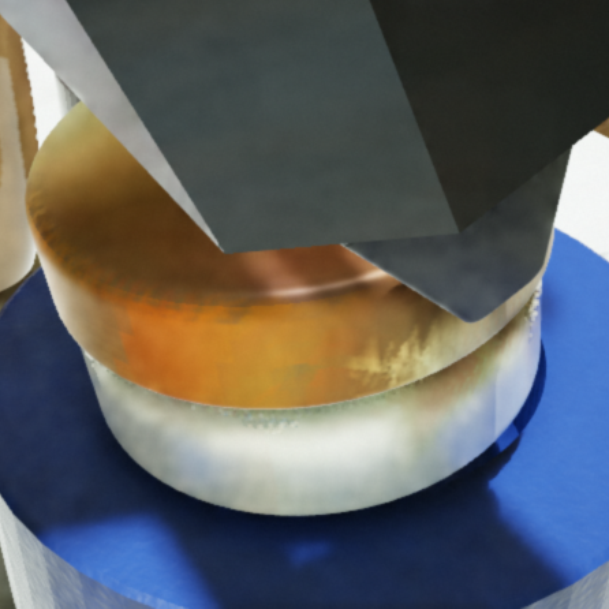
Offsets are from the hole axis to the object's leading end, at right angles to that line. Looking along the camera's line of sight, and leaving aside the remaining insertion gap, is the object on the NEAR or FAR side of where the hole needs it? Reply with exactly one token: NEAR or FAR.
NEAR
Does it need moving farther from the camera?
Yes.
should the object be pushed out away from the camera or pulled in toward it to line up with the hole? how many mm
pushed out away from the camera, 9 mm
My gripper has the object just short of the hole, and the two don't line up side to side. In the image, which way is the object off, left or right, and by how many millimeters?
Left, 2 mm
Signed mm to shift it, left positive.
-2 mm
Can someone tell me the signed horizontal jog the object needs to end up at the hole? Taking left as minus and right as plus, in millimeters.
+2 mm
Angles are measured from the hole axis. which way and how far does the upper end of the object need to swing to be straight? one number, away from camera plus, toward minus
+4°
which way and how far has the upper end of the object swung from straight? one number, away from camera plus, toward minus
-4°
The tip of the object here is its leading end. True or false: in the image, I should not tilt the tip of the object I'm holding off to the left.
False
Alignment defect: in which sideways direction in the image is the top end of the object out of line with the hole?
Left
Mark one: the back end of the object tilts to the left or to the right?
left
